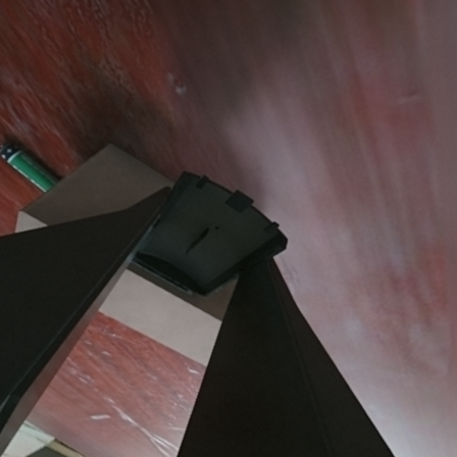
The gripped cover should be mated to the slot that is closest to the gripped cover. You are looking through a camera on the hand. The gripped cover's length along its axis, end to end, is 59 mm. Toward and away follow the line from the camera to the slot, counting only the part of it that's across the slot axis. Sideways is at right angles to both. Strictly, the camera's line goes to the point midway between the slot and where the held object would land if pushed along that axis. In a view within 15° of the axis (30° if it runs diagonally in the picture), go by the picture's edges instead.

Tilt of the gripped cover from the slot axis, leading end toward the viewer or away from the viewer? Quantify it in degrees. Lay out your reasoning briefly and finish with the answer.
If it were straight, the gripped cover would be seen about 39° from end-on
It's seen about 27° from end-on
Its rear end leans 39 - 27 = 12° toward the viewer, so its leading end points away from the viewer
=> away, 12°
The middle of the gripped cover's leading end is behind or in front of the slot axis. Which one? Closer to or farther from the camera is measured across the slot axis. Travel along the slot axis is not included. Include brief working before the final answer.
Leading end at (171, 270), slot at (152, 260)
Gap along the axis ≈ 3.3 mm
Pushed straight in, it lands at (168, 274)
Its miss has a component of 1.8 px toward the viewer
Scale that way ≈ 1.89 px/mm
Offset = 1.8 / 1.89 = 1.0 mm
=> in front
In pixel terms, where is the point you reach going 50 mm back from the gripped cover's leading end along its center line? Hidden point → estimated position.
(227, 216)
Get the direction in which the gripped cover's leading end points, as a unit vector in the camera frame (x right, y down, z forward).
[-0.47, 0.49, 0.73]
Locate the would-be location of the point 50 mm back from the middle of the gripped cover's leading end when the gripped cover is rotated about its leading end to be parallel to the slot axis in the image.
(234, 192)
